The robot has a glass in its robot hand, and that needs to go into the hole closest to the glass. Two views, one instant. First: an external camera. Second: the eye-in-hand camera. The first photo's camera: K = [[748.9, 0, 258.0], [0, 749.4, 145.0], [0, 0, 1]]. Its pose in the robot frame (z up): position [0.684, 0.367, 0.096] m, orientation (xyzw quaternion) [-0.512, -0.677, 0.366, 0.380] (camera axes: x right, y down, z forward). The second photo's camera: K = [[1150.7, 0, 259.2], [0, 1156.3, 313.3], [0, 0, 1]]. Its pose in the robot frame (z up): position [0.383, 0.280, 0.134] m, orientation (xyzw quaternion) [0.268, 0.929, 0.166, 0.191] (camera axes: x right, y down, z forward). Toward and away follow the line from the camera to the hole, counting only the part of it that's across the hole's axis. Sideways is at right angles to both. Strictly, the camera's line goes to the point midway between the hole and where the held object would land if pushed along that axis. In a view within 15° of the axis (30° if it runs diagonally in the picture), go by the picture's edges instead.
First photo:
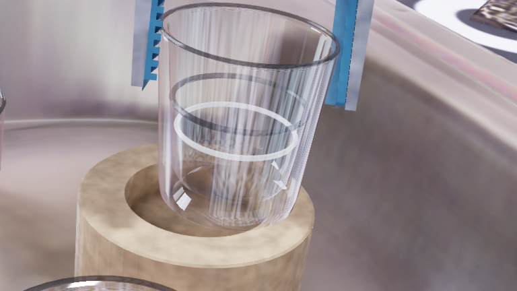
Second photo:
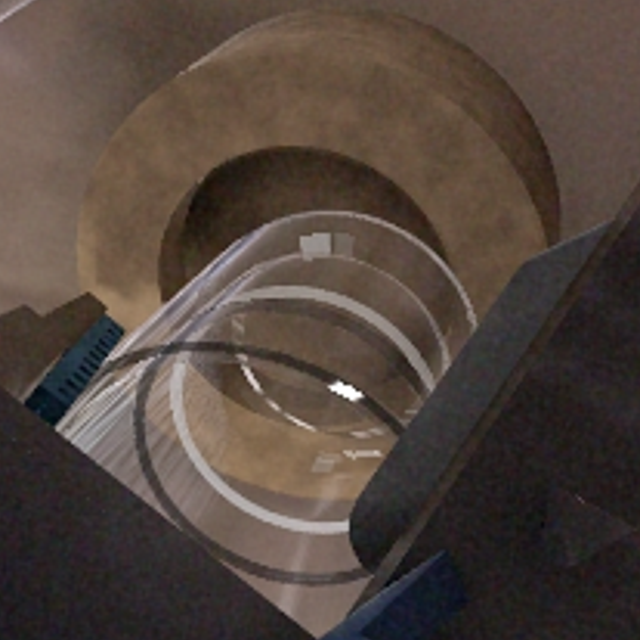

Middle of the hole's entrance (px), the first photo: (198, 195)
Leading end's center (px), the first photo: (227, 195)
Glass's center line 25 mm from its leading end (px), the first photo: (236, 132)
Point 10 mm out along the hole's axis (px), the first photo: (201, 170)
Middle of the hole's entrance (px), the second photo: (301, 294)
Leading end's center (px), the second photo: (339, 339)
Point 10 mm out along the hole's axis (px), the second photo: (287, 318)
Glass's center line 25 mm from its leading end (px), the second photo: (304, 411)
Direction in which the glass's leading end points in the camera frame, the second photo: [0.27, -0.41, 0.87]
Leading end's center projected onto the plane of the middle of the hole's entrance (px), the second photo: (341, 335)
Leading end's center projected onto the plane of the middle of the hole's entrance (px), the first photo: (226, 199)
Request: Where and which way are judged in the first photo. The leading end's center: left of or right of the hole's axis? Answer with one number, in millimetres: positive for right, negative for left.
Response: 9.8
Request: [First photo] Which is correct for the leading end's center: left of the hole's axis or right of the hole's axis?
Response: Right
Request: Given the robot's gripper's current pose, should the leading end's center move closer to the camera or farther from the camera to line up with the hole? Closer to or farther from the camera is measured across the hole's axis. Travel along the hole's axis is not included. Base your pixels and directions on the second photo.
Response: Closer
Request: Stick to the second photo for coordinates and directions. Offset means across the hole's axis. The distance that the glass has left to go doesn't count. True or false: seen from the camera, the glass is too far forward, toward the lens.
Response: False
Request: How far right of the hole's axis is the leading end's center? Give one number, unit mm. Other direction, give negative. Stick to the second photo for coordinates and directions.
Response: 9.2
